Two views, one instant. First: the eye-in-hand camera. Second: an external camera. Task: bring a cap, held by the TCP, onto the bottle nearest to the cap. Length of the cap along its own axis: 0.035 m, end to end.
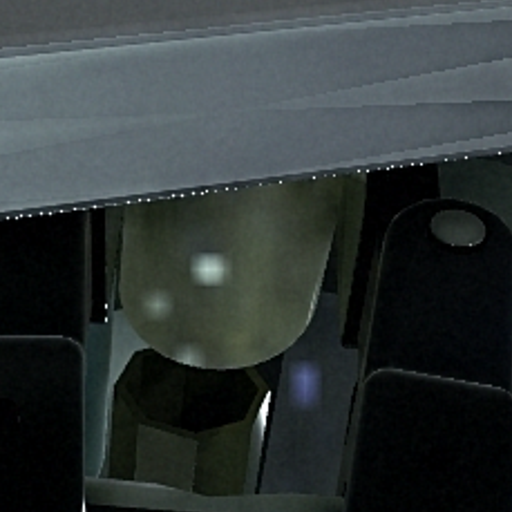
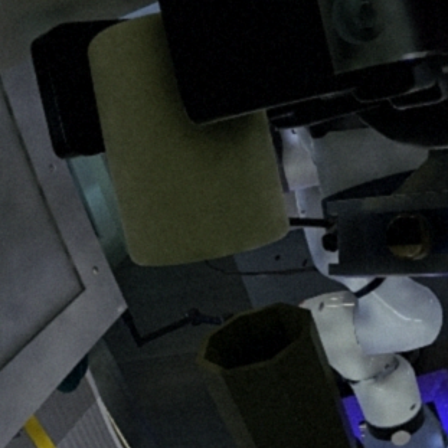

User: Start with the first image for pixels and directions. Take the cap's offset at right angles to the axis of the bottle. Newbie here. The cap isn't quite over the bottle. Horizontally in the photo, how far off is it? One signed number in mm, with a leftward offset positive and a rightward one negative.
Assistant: -2.0 mm
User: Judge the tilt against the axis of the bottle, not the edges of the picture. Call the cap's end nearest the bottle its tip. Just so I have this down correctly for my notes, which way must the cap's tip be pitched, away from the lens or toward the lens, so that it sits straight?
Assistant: Toward
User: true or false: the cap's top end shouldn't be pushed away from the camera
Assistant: false
